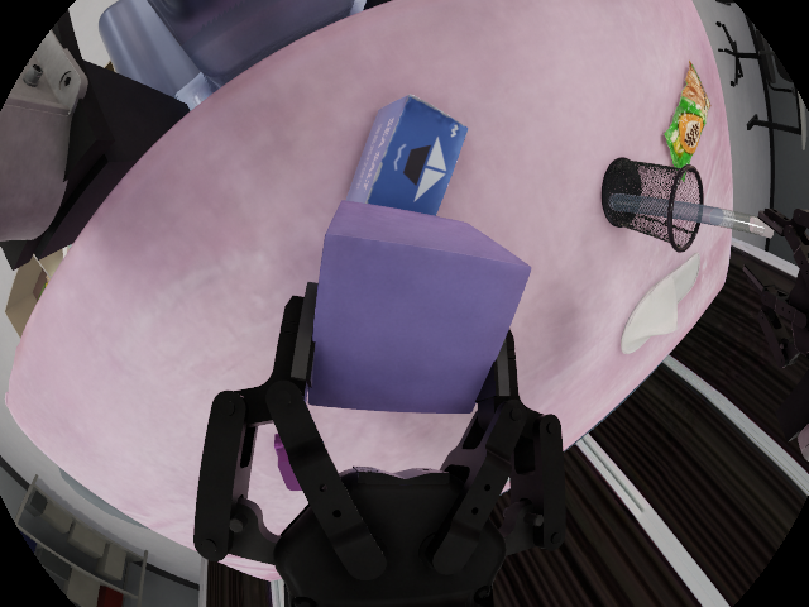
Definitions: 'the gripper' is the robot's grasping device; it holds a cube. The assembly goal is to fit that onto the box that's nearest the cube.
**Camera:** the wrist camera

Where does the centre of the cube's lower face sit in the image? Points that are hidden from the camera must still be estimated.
(392, 271)
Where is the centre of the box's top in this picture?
(381, 263)
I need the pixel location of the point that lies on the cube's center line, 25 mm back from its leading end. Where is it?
(397, 290)
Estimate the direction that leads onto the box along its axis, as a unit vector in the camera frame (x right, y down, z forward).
[-0.27, -0.40, 0.87]
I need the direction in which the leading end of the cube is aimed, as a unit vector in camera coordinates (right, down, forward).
[-0.13, -0.45, 0.88]
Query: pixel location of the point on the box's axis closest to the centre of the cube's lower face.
(391, 276)
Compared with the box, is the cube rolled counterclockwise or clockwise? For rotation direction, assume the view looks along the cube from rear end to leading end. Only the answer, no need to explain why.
Counterclockwise
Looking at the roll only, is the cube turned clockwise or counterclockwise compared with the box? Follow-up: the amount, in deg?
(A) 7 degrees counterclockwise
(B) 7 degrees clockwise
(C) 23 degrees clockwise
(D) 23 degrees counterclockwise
A
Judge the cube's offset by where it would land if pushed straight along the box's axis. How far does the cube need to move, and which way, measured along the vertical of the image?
3 mm toward the bottom
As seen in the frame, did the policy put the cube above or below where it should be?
Above
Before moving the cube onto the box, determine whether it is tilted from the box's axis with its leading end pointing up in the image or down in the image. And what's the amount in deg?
2 degrees up
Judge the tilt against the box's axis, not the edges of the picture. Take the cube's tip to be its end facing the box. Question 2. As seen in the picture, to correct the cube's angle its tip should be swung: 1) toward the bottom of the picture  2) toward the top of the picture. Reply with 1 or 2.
1
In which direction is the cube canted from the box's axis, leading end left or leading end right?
Right
